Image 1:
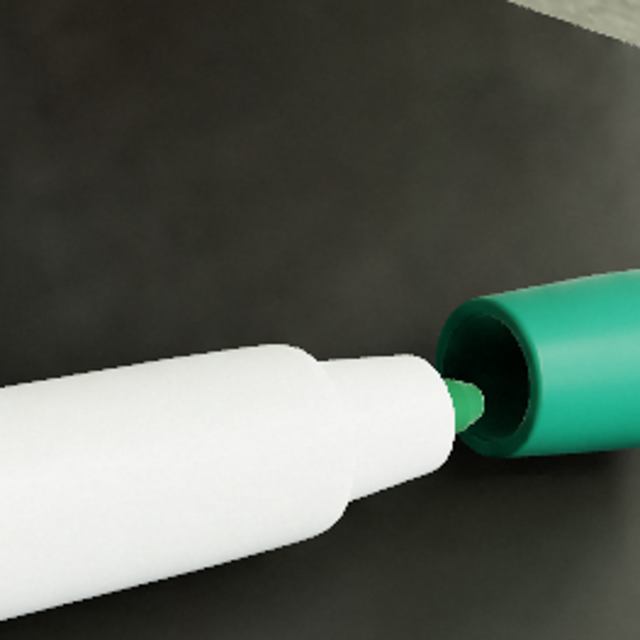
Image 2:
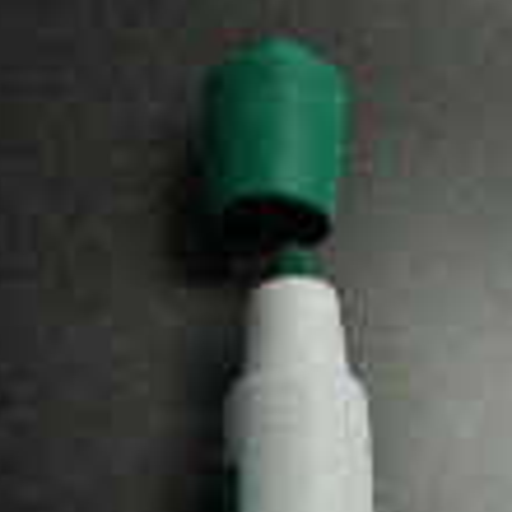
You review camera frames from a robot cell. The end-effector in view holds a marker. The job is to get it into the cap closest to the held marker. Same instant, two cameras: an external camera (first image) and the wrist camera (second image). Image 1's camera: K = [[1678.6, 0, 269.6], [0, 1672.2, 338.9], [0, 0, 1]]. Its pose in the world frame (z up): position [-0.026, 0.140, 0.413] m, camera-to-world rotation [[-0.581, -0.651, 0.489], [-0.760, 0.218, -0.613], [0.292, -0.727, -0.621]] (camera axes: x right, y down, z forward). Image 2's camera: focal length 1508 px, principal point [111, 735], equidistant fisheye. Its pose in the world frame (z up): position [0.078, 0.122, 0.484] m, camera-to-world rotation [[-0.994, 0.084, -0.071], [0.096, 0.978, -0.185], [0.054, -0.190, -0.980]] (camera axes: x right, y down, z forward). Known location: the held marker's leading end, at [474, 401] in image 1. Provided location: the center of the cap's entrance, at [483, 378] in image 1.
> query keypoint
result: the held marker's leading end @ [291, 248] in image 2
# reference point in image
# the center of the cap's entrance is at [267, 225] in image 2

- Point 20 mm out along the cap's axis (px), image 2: [256, 362]
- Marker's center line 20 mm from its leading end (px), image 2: [295, 388]

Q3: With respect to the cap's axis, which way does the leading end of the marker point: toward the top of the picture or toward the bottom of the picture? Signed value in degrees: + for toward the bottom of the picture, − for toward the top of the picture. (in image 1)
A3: -3
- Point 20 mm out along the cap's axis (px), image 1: [308, 400]

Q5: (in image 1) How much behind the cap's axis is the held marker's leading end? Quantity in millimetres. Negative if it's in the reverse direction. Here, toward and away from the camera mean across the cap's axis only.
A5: -2.5

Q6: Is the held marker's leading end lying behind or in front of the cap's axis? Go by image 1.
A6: In front
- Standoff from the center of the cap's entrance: 3.3 mm
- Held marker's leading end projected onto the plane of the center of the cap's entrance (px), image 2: [292, 227]
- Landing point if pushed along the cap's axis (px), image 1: [502, 397]
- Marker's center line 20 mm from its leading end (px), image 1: [304, 437]

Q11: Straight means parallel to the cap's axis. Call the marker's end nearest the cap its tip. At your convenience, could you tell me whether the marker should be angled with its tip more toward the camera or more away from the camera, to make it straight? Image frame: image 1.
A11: Toward
